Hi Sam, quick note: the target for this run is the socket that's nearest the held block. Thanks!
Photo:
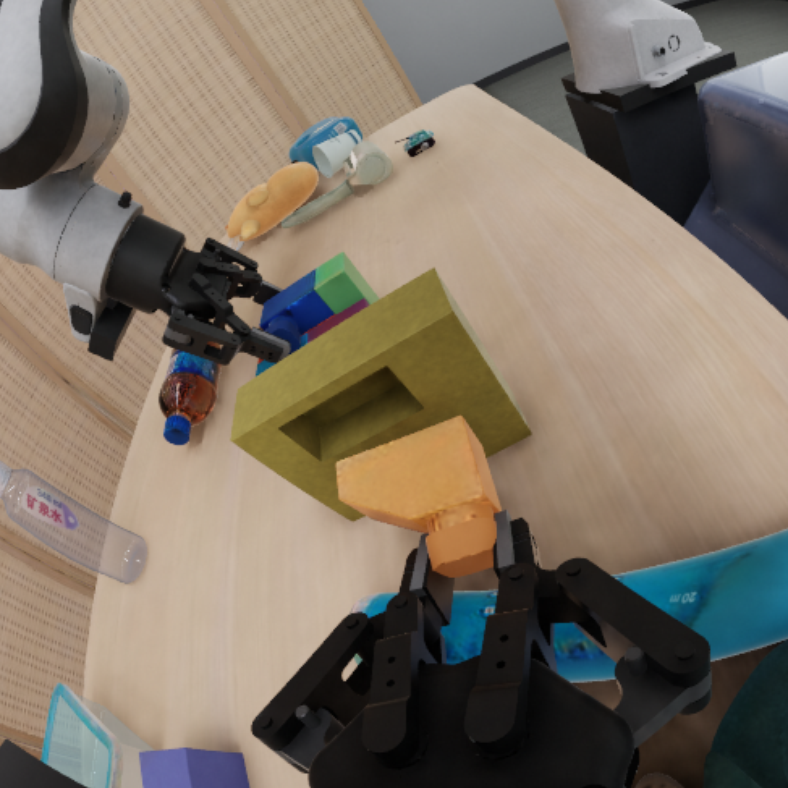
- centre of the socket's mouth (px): [350, 418]
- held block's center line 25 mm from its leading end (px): [420, 503]
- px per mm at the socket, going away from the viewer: 1.4
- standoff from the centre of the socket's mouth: 27 mm
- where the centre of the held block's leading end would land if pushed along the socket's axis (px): [400, 412]
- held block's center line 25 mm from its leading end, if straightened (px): [420, 499]
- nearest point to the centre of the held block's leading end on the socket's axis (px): [355, 461]
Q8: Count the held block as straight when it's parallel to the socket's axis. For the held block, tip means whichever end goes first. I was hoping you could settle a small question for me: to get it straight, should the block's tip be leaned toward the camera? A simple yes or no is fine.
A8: No
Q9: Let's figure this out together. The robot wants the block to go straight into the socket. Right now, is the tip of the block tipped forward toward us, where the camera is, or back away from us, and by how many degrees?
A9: Forward toward us, 8 degrees.
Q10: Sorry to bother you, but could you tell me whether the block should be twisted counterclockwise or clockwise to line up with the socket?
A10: Counterclockwise
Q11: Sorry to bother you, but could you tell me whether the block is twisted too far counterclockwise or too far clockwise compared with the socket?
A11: Clockwise
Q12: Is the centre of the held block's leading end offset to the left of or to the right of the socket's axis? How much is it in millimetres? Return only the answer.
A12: 25 mm right
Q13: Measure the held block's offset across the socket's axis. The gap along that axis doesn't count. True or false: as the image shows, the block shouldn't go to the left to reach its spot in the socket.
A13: False
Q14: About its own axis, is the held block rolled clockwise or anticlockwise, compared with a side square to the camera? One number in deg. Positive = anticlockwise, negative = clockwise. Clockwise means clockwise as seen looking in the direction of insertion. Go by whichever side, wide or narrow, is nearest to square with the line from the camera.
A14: 18
